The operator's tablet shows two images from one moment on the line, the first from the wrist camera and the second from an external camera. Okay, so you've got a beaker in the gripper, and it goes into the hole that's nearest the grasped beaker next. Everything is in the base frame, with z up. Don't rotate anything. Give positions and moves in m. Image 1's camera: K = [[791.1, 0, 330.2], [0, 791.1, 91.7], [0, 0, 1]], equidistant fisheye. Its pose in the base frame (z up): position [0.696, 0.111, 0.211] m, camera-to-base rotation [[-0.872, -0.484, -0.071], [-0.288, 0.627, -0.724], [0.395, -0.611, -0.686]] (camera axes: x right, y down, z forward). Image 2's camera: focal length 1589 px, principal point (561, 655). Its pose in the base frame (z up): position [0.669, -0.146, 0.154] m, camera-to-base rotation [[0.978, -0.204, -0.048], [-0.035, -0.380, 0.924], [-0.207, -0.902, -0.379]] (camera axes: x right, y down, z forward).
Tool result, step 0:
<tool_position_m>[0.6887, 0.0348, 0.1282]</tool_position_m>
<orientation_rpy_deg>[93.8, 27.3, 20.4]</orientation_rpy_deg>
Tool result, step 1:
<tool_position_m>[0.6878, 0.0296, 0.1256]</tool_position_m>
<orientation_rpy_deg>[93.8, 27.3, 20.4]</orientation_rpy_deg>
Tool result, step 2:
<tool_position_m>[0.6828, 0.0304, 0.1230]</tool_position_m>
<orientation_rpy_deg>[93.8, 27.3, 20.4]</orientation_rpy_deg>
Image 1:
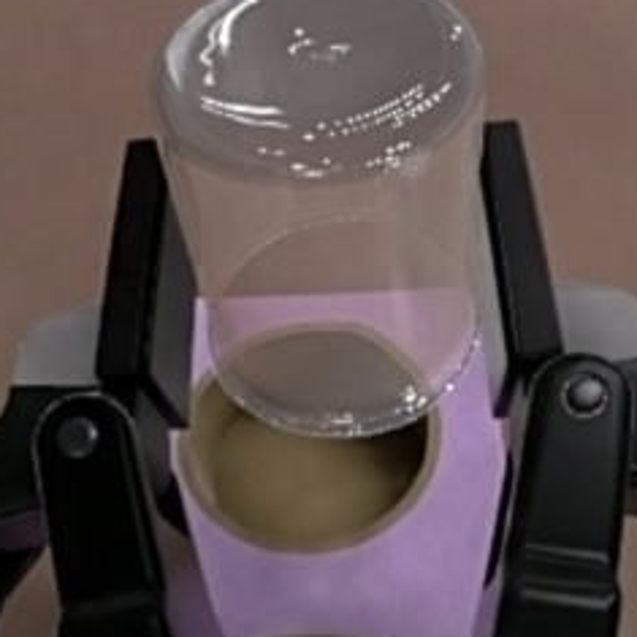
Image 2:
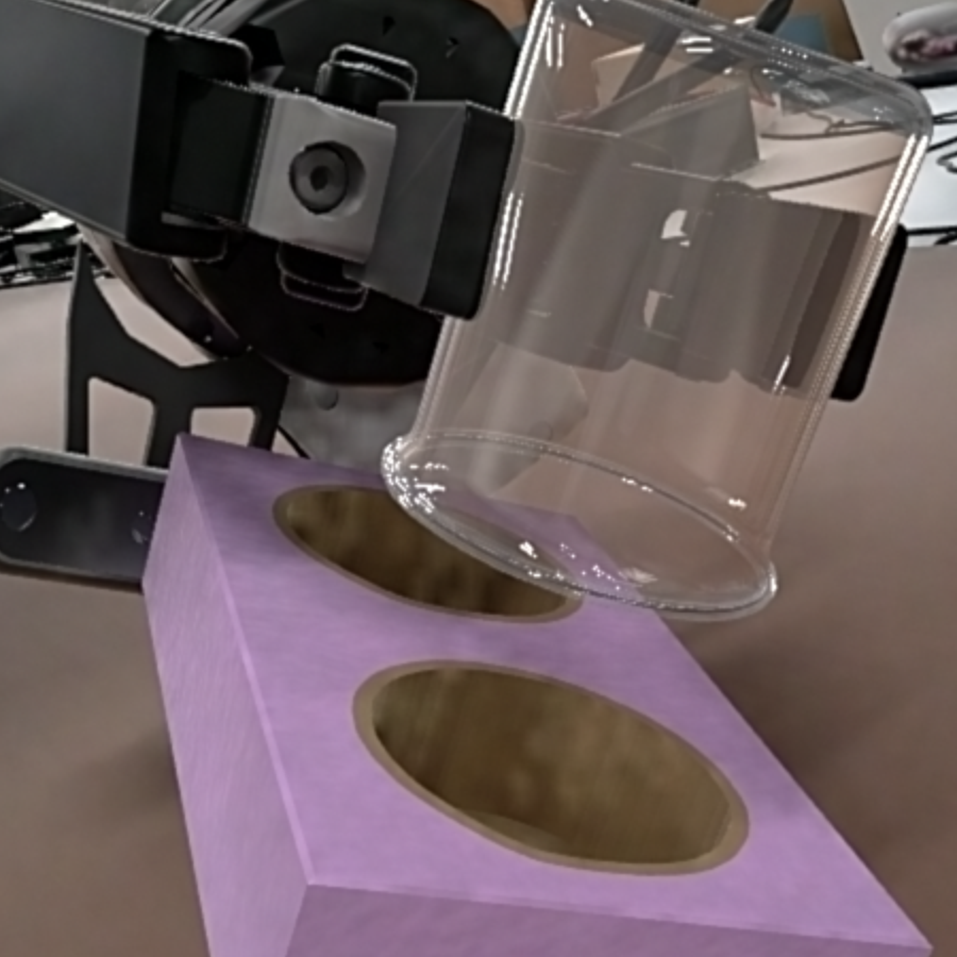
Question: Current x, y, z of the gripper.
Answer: [0.6828, 0.0304, 0.1230]

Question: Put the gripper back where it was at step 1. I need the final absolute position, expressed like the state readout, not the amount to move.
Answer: [0.6878, 0.0296, 0.1256]

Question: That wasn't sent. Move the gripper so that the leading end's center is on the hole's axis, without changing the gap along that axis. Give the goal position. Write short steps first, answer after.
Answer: Now at [0.6828, 0.0304, 0.1230]
Move by [0.0070, 0.0081, -0.0040]
x: 0.6828 + 0.0070 = 0.6898
y: 0.0304 + 0.0081 = 0.0385
z: 0.1230 - 0.0040 = 0.1190
Final answer: [0.6898, 0.0385, 0.1190]
